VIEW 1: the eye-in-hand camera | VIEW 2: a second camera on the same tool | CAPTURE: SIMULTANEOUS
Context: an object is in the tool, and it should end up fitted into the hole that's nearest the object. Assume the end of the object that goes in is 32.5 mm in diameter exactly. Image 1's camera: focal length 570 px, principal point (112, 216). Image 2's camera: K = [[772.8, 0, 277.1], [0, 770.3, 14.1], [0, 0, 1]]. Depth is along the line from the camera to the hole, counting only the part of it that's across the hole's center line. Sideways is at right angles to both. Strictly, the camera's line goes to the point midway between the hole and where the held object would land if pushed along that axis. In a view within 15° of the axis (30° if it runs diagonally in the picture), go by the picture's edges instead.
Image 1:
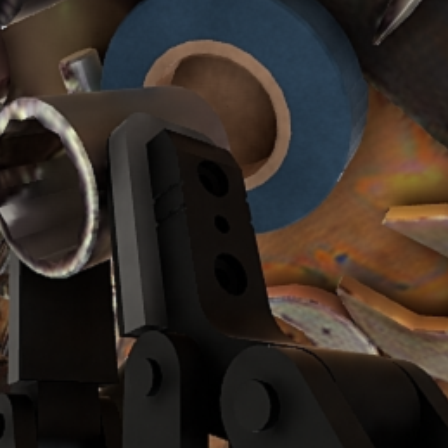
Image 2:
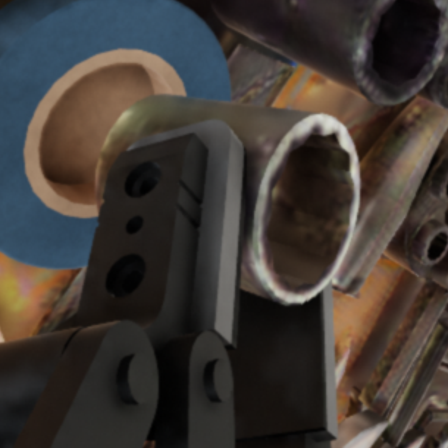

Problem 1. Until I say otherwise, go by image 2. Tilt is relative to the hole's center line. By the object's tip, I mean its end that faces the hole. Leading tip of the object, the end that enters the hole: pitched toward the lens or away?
Toward the lens
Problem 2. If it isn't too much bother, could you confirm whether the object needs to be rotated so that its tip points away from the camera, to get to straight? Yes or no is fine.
Yes
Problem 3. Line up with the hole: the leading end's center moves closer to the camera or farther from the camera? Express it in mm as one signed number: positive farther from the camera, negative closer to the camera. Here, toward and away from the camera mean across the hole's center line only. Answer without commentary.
0.6
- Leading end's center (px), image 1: (172, 155)
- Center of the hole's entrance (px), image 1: (210, 121)
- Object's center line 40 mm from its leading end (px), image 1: (34, 191)
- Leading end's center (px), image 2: (154, 169)
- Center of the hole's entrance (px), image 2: (112, 134)
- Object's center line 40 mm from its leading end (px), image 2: (312, 208)
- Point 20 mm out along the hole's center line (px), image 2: (157, 171)
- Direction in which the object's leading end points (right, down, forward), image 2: [-0.81, -0.06, 0.59]
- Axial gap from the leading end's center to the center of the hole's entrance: 19.5 mm
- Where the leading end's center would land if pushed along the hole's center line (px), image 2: (110, 134)
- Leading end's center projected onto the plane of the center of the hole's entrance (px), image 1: (209, 123)
